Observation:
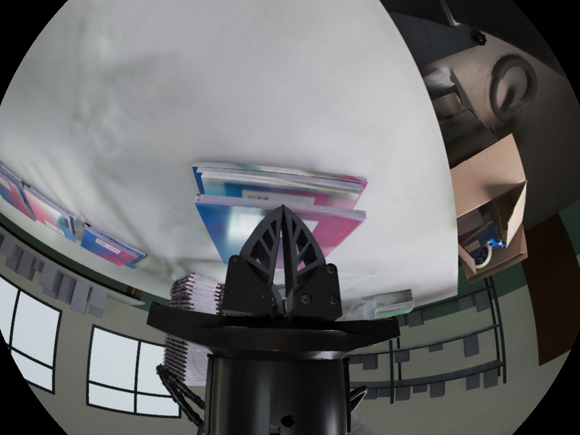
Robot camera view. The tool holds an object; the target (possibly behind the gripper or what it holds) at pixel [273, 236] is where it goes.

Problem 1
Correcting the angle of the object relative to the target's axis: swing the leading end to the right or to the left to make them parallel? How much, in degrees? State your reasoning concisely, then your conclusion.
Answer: Leading end at (273, 243)
10 mm back along its center line: (272, 251)
If it were straight, that would be at (272, 250)
The difference has a component of 0.1 px to the right
At about 0.85 px/mm, that's 0.1 / 0.85 = 0.1 mm
Its rear end leans asin(0.1 / 10) = 1° that way, so its leading end points to the left
=> Right, 1°
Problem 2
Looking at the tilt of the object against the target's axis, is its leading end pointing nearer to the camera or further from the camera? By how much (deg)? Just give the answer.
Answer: Nearer, 7°
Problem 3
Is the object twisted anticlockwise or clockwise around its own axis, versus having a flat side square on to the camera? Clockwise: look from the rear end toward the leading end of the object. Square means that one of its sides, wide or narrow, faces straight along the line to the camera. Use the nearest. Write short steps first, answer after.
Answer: Across its leading end, its midline runs from (215, 237) to (329, 247)
Square to the camera, that would run from (215, 239) to (330, 246)
So it's rolled about 4° clockwise
=> Clockwise
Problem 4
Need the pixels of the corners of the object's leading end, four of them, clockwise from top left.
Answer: (196, 193), (365, 210), (310, 266), (225, 259)
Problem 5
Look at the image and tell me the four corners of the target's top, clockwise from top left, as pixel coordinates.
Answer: (200, 176), (360, 194), (313, 266), (223, 258)
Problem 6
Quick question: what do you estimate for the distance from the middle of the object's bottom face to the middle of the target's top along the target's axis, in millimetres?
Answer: 16.2 mm
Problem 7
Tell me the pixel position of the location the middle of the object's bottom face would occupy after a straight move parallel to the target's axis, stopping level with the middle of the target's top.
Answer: (274, 231)
